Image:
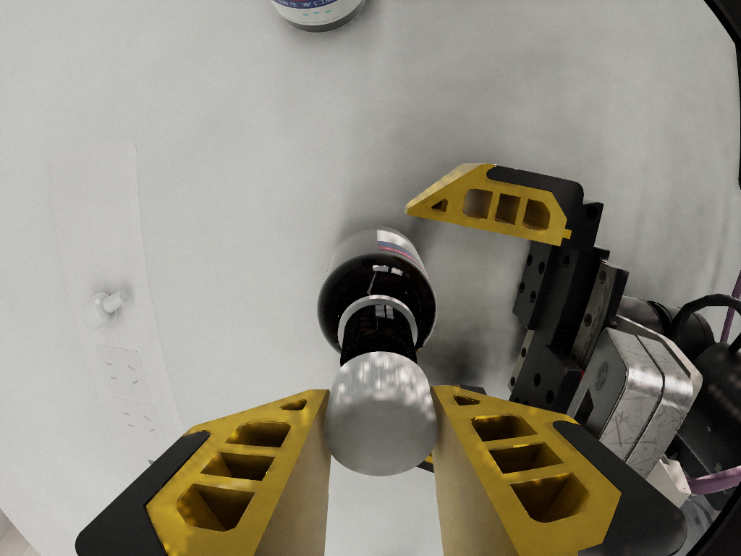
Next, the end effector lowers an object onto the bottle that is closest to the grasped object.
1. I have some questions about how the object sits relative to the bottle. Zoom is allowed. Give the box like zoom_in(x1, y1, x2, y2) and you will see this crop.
zoom_in(280, 280, 490, 490)
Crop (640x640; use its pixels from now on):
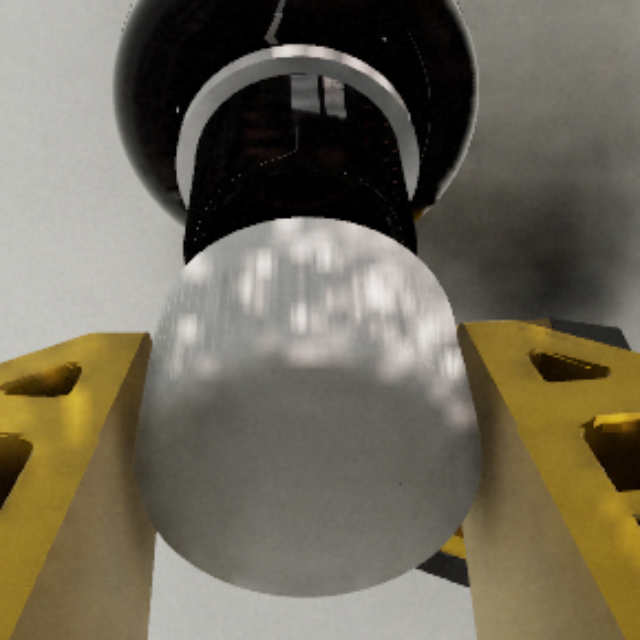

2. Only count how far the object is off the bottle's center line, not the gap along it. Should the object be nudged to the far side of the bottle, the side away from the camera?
No

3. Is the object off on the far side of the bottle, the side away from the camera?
Yes

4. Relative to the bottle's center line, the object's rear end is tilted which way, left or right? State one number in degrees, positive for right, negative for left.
0

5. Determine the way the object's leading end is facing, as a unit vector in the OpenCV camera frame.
[0.01, -0.27, 0.96]

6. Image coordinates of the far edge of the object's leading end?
(308,462)

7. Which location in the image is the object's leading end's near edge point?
(301,215)

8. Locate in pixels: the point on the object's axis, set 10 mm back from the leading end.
(306,413)

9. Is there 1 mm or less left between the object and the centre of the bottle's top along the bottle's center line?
no

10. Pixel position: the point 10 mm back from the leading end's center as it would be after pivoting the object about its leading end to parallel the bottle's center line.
(307,419)

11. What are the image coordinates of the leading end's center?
(305,348)

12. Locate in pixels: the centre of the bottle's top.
(300,253)

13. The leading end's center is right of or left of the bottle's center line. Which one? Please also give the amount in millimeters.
0 mm

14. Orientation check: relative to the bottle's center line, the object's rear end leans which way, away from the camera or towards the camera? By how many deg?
3 degrees towards

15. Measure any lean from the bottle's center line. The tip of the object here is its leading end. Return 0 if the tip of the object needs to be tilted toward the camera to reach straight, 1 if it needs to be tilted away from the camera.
0

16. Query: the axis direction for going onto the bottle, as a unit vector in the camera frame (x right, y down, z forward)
[0.00, -0.33, 0.95]

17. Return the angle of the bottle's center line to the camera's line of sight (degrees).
32

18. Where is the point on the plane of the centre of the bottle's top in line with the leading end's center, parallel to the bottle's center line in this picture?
(302,276)

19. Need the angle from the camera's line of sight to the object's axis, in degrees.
34
